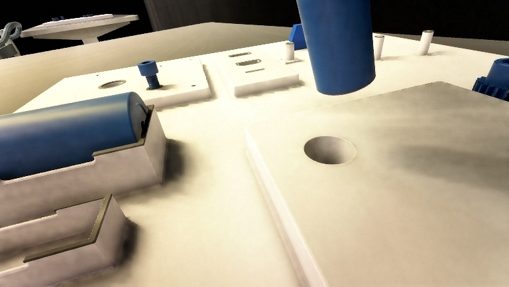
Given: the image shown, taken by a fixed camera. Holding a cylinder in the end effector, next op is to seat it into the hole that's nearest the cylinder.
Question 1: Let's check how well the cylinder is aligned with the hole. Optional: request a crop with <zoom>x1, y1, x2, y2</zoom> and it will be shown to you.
<zoom>250, 0, 480, 230</zoom>
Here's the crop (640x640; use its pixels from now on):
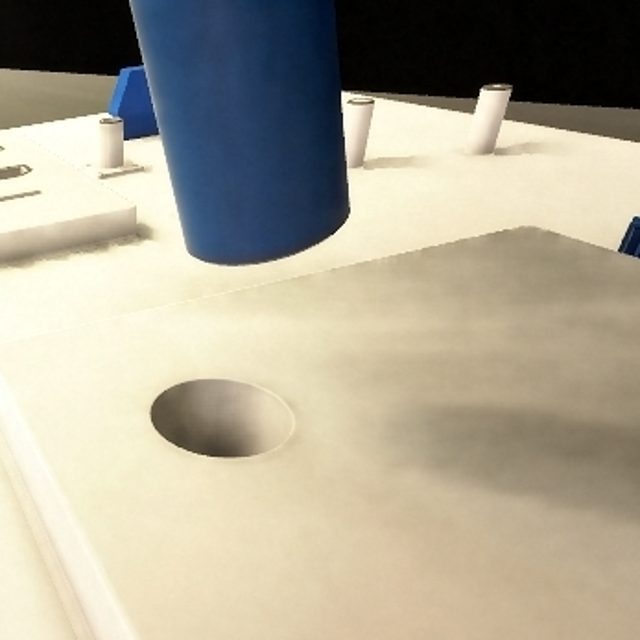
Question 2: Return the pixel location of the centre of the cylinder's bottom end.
(264, 230)
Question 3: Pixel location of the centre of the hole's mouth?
(219, 414)
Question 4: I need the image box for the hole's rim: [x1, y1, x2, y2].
[151, 377, 292, 456]
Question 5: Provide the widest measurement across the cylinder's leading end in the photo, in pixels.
169
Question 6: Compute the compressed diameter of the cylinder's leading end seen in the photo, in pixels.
63
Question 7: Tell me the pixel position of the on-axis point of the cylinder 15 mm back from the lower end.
(241, 81)
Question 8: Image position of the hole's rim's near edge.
(214, 456)
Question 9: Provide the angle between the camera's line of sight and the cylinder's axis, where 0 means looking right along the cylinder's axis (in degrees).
66
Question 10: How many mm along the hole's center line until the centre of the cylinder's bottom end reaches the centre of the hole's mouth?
23.1 mm
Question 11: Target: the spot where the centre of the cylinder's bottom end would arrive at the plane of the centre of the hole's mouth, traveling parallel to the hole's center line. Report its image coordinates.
(243, 411)
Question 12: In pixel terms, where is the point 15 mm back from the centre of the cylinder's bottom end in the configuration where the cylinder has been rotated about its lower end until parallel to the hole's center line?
(282, 71)
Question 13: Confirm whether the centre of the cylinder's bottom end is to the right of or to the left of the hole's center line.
right
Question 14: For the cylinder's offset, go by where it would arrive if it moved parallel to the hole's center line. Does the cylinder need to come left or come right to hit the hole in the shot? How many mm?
Left, 2.7 mm
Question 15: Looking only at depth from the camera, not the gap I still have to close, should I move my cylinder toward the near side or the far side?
Toward the near side.
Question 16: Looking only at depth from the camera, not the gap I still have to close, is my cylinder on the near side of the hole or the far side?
It's on the far side.
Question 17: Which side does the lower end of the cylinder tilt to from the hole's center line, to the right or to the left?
right
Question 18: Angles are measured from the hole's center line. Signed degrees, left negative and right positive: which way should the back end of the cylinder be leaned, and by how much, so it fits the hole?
+14°
